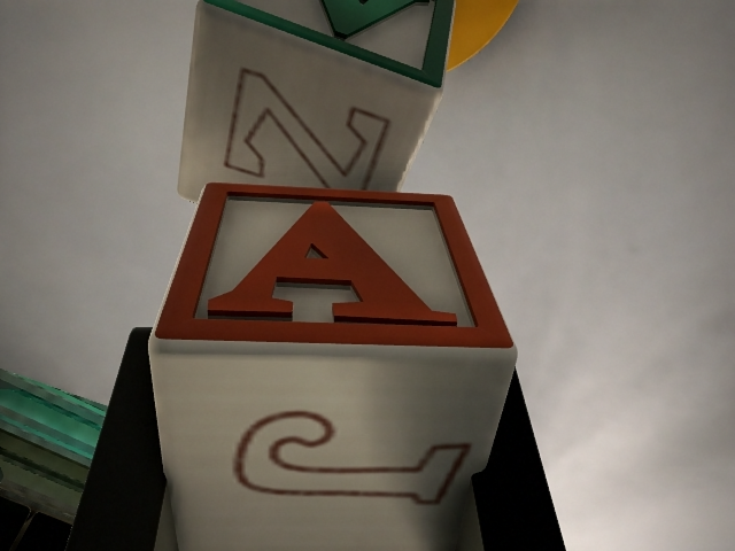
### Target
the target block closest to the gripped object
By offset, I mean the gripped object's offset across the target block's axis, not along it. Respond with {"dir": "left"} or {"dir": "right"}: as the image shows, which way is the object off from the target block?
{"dir": "right"}
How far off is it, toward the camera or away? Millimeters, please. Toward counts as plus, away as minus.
-11 mm
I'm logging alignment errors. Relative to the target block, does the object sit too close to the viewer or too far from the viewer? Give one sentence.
It sits too far from the viewer.
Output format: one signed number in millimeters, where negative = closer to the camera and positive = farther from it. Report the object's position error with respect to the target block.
11
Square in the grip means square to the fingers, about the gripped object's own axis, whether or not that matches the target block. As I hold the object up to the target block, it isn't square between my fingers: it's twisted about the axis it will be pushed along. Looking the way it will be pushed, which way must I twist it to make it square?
Counterclockwise
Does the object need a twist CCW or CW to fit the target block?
It needs a 12° twist CW.
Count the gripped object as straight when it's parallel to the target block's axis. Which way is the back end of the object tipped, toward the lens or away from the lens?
Toward the lens
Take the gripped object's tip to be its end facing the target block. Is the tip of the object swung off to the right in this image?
No.
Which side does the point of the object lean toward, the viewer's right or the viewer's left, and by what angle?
The viewer's left, 8°
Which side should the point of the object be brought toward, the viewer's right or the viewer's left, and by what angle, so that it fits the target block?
The viewer's right, 8°
